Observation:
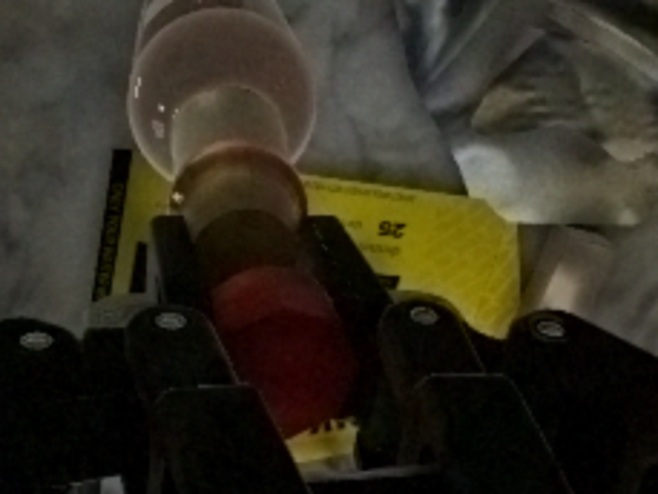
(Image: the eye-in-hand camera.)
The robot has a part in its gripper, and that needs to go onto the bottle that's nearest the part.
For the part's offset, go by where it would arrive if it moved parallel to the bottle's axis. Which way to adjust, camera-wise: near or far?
Near.
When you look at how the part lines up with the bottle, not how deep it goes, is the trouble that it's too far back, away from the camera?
Yes
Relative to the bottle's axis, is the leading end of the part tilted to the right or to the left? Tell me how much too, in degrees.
7° left
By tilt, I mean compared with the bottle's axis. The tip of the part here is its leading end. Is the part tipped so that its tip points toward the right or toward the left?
Its tip points toward the left.
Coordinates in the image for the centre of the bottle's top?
(244, 258)
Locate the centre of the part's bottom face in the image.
(264, 330)
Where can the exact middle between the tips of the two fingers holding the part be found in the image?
(240, 261)
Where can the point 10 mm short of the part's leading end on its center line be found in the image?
(277, 362)
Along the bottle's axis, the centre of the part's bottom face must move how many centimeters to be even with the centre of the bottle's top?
0.89 cm
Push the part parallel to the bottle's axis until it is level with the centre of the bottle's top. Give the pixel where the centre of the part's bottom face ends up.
(260, 303)
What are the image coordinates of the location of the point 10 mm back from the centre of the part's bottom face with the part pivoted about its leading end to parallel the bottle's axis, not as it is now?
(269, 364)
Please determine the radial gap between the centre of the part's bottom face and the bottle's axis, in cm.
0.92
